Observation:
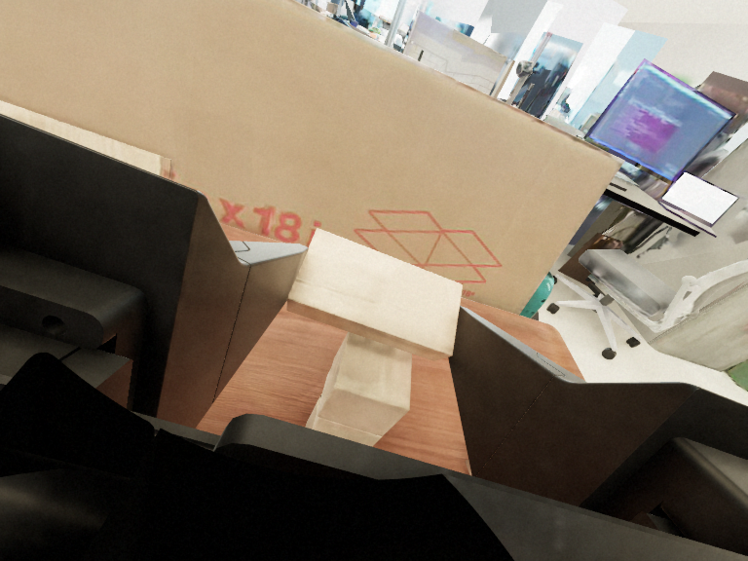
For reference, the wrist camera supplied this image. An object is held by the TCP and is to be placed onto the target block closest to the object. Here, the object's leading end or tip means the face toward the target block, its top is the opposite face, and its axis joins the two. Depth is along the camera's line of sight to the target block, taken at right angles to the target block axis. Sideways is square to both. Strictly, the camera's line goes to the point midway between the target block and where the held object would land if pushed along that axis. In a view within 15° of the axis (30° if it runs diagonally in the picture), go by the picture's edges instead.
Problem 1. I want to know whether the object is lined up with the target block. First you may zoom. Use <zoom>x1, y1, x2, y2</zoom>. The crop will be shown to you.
<zoom>230, 170, 530, 470</zoom>
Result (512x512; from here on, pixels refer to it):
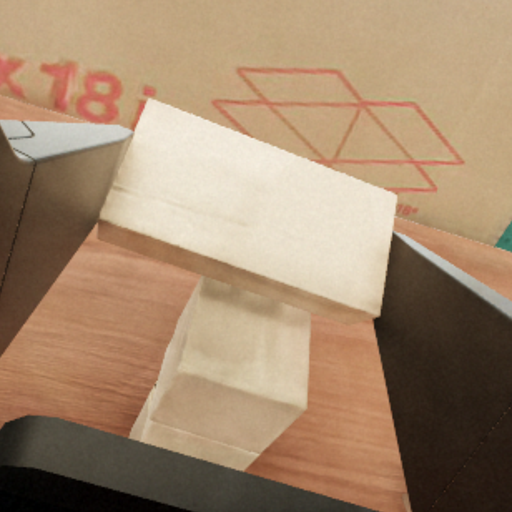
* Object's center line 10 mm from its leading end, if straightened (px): [260, 197]
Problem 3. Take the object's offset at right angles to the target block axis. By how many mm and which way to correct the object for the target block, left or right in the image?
14.6 mm right
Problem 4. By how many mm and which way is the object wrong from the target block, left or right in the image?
14.6 mm left
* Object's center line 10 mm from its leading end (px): [257, 212]
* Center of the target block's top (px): [252, 331]
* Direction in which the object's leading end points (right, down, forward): [-0.28, 0.36, 0.89]
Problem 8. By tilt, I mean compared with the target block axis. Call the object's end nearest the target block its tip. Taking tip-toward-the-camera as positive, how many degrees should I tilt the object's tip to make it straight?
23 degrees
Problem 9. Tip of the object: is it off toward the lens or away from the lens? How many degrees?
Away from the lens, 23°
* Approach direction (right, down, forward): [-0.35, 0.69, 0.63]
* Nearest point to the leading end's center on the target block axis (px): [280, 291]
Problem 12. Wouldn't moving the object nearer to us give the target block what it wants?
Yes
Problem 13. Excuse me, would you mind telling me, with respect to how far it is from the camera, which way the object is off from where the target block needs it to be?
Too far from the camera
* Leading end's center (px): [244, 225]
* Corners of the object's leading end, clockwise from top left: [142, 128], [368, 214], [349, 326], [95, 239]
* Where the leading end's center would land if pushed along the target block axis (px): [221, 268]
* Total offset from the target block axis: 1.84 cm
